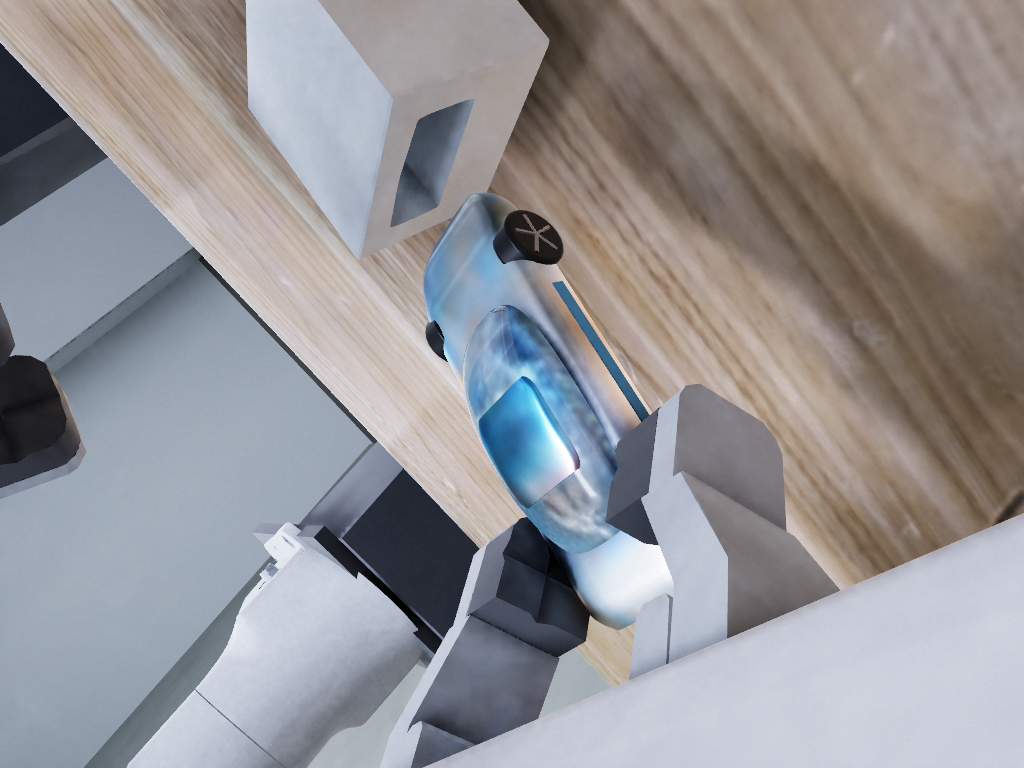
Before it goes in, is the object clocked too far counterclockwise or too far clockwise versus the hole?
clockwise
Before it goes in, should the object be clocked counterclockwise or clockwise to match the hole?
counterclockwise
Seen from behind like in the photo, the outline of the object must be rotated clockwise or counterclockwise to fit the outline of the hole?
counterclockwise
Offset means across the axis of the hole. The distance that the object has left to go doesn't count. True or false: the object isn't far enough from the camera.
True
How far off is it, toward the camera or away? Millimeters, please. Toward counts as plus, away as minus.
+3.3 mm
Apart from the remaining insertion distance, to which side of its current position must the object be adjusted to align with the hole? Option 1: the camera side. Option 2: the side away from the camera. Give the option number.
2
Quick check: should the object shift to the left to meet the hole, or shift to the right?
It should shift to the right.
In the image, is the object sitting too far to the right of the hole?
No
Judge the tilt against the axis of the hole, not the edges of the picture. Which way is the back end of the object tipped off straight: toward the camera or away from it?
The back end is tipped toward the camera.
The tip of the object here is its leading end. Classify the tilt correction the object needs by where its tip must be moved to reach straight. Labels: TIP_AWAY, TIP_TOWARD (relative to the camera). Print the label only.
TIP_TOWARD
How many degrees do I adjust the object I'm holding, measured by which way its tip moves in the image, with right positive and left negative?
-5°
